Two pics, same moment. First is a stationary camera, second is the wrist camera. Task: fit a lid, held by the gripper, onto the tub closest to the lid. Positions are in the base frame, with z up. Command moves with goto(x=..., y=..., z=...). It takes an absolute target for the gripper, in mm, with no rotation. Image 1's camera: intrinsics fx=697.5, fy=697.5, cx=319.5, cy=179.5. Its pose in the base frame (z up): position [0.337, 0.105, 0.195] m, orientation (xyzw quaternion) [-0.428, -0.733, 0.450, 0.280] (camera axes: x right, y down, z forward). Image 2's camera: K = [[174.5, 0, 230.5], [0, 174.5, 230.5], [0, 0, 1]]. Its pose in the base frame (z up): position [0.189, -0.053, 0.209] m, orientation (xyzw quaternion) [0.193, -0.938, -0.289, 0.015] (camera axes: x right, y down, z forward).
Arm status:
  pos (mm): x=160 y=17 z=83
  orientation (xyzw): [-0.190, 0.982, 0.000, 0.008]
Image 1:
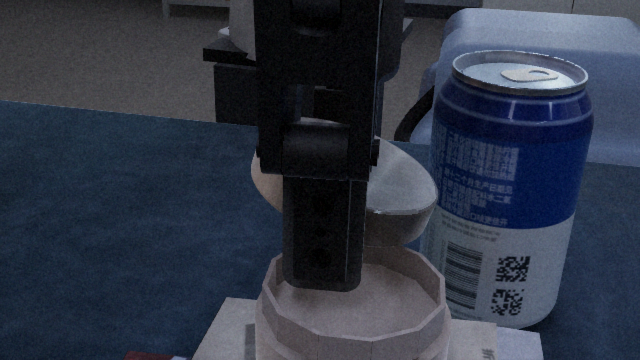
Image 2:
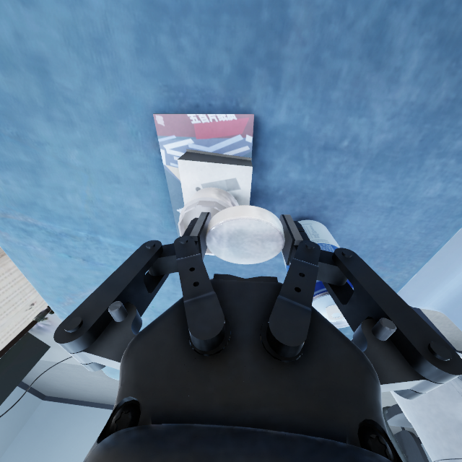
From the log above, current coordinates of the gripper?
x=160 y=17 z=83
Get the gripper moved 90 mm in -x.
goto(x=70, y=17, z=83)
